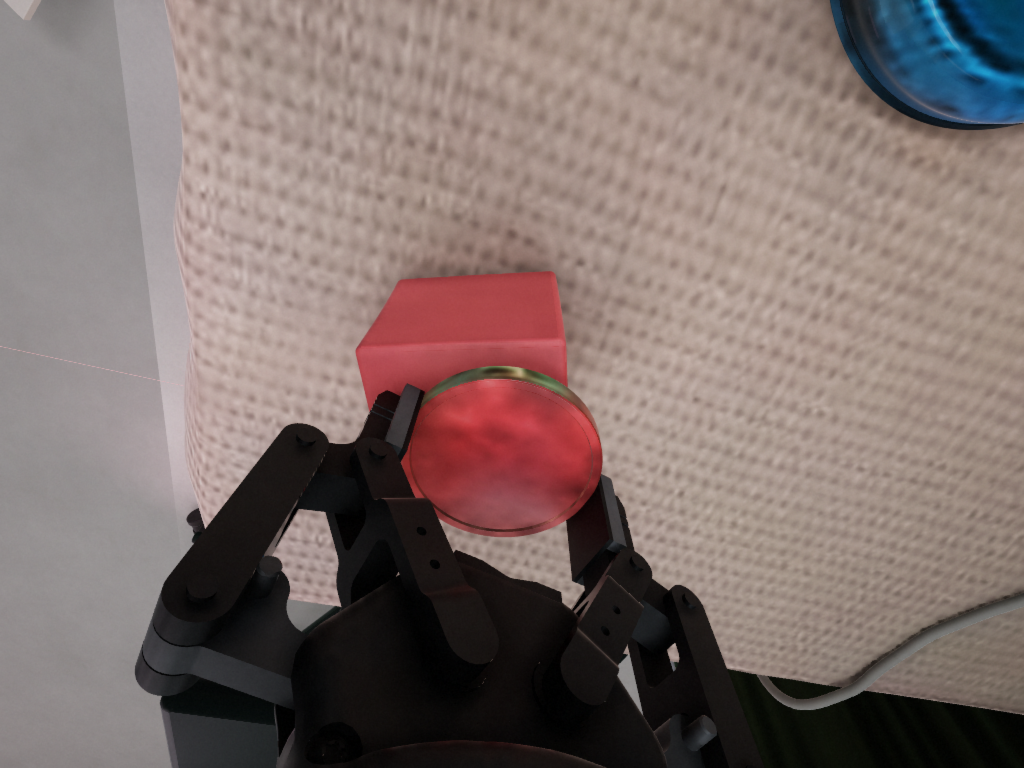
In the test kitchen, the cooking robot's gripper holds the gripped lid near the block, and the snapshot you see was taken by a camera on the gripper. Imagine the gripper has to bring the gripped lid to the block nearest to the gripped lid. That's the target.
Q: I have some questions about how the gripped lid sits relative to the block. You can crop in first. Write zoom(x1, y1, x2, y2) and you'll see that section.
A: zoom(270, 150, 710, 590)
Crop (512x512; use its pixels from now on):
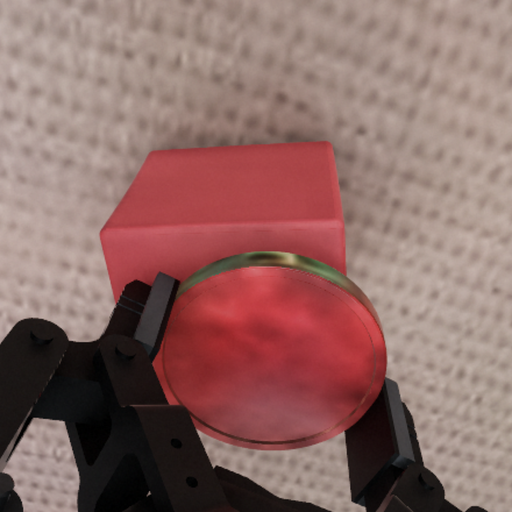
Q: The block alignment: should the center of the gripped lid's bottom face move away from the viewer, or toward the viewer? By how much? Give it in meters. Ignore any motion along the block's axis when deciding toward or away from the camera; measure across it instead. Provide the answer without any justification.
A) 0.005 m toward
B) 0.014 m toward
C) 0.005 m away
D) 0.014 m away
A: A
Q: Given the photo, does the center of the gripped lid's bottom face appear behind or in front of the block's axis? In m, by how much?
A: 0.005 m behind
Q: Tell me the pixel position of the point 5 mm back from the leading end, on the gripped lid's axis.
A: (269, 360)
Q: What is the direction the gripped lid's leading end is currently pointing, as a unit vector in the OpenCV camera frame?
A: [0.03, -0.51, 0.86]
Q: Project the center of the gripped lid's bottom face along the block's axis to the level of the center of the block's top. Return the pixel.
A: (270, 345)
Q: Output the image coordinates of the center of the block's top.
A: (233, 330)
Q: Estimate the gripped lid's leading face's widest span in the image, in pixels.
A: 227
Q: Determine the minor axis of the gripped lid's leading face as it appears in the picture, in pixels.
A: 182
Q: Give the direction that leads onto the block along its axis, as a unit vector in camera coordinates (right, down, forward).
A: [0.01, -0.50, 0.87]
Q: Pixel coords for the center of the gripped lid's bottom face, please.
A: (269, 350)
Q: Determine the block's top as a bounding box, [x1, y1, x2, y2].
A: [96, 217, 349, 422]
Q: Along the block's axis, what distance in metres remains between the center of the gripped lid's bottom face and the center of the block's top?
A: 0.002 m
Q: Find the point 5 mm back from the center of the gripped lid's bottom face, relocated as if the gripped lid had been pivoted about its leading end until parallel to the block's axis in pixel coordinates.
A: (269, 359)
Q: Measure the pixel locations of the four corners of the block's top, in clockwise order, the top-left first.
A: (96, 230), (346, 217), (349, 414), (141, 422)
